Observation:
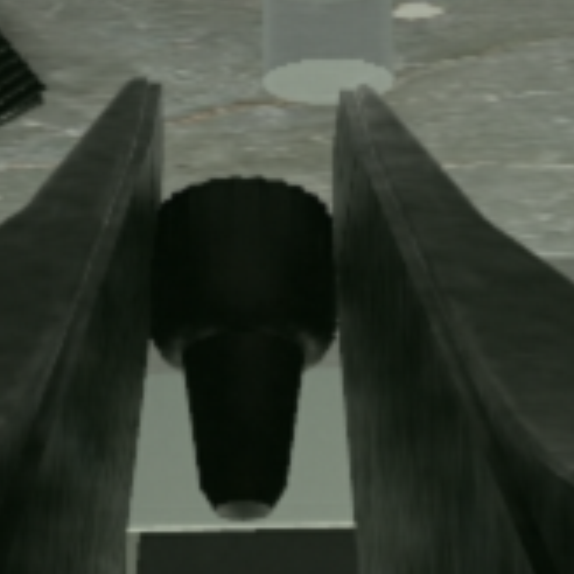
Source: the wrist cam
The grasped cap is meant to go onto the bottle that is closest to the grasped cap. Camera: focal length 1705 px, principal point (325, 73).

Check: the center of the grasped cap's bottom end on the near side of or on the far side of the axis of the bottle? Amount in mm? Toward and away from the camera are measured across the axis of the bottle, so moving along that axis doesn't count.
1.4 mm to the near side
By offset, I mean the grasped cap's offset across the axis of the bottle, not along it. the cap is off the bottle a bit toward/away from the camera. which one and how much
toward, 1.4 mm
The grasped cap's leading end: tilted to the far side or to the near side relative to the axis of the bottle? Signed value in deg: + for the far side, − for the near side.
13
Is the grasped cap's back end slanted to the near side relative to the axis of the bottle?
yes
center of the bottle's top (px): (328, 82)
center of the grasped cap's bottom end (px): (243, 220)
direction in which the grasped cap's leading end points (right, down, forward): [-0.03, -0.83, 0.56]
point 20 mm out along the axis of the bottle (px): (332, 303)
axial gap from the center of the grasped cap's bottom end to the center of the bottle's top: 13.0 mm
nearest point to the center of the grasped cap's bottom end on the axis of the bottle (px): (330, 223)
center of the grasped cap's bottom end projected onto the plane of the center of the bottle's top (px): (243, 77)
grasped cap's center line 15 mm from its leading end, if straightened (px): (243, 396)
